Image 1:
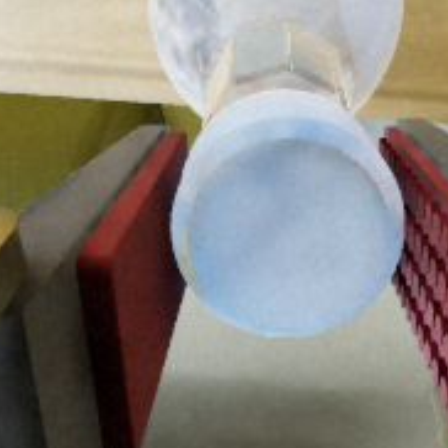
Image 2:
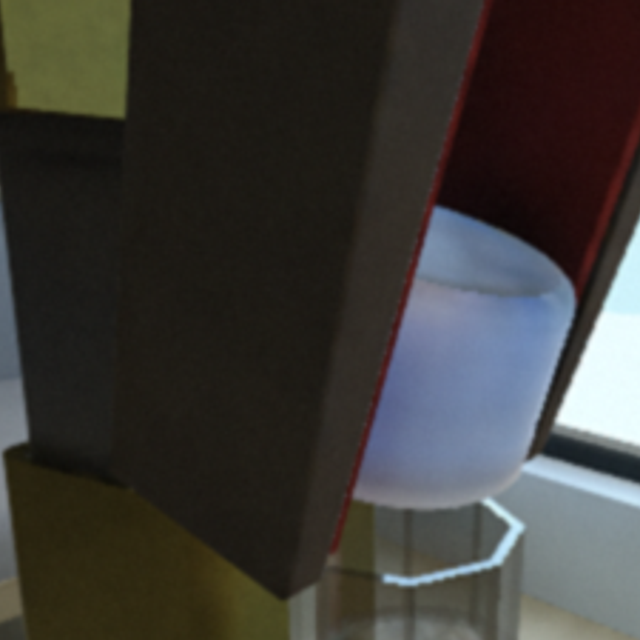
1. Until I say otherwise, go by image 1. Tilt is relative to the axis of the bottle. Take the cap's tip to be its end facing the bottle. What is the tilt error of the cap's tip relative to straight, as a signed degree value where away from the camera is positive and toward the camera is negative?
+17.1°
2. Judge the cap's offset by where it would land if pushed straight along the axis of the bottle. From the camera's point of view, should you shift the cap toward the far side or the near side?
The near side
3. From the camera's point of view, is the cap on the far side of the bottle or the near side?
The far side
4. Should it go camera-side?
Yes.
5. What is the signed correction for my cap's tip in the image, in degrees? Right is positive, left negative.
1.5°
